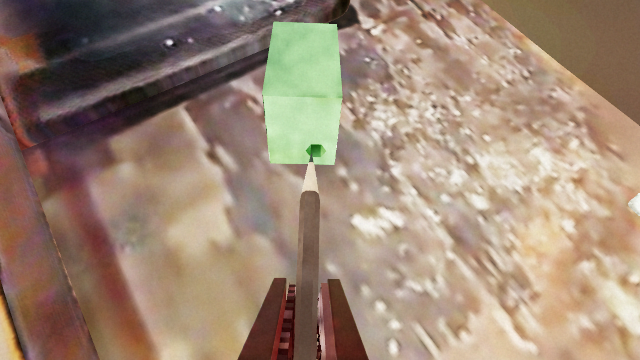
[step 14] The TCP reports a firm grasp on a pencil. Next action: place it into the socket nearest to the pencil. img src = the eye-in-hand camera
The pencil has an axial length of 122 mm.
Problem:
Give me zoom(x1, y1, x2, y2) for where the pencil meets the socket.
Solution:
zoom(260, 130, 360, 230)
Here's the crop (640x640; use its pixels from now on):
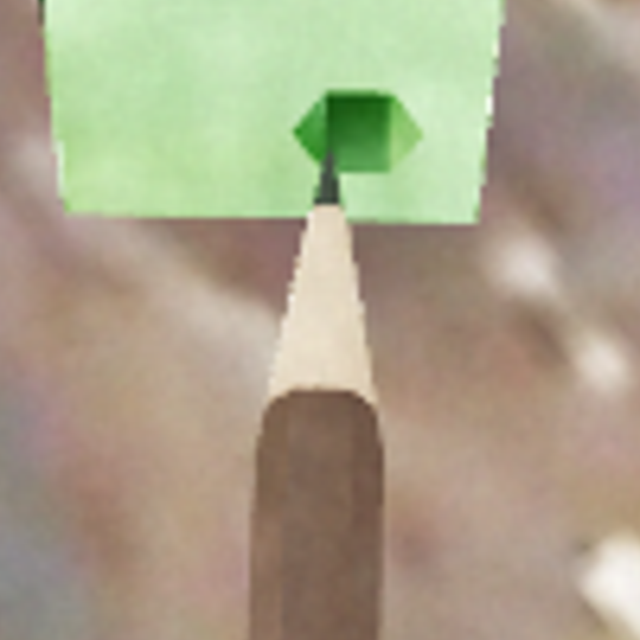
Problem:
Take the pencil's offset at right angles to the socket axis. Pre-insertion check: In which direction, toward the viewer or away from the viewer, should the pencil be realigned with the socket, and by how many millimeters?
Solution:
Away from the viewer, 1.8 mm
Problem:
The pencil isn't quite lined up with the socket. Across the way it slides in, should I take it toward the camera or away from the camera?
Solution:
away
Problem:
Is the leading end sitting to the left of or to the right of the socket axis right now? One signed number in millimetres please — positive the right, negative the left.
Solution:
-1.7
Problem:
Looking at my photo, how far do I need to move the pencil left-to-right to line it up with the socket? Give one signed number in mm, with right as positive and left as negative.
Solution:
+1.7 mm
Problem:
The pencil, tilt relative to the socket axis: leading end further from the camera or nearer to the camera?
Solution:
nearer
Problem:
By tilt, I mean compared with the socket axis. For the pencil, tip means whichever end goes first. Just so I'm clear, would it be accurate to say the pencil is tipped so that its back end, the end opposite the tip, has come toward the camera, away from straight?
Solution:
No
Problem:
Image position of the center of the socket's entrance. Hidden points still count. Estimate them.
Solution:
[358, 133]
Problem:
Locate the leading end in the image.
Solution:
[329, 152]
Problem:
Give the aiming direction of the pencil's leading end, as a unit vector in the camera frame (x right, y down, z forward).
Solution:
[0.02, -0.92, 0.40]
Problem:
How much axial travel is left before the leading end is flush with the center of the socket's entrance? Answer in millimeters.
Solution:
3.3 mm
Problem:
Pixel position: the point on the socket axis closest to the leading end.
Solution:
[358, 173]
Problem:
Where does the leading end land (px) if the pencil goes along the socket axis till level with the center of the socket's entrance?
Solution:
[329, 112]
